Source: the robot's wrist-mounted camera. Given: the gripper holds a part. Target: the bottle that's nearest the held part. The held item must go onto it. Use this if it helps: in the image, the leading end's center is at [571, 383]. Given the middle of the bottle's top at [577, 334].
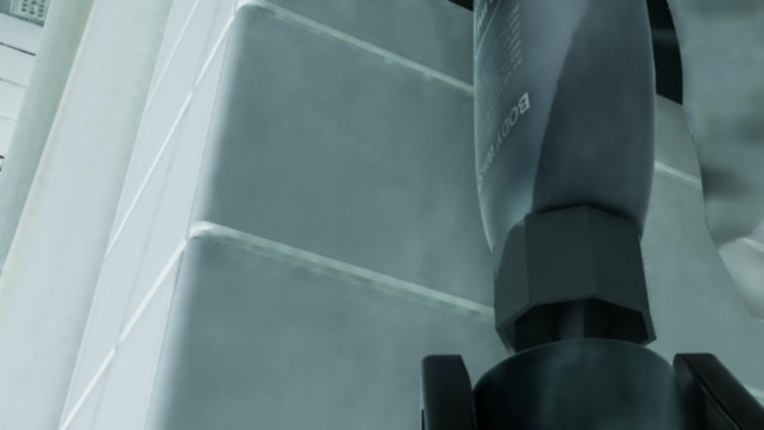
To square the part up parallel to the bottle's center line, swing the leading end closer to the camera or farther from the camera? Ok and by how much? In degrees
0°
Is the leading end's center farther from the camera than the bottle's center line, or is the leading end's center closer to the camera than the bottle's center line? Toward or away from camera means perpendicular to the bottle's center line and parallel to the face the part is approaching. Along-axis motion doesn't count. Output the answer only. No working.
Closer
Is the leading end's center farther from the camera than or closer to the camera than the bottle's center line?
Closer
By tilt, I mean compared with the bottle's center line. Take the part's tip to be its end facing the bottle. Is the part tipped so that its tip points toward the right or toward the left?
Its tip points toward the left.
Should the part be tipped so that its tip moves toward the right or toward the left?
Its tip should move toward the right.
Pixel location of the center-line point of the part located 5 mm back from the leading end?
[575, 409]
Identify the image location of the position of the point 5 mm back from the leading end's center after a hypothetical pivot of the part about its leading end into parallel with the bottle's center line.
[573, 409]
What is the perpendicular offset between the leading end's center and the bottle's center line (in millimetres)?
10.3 mm
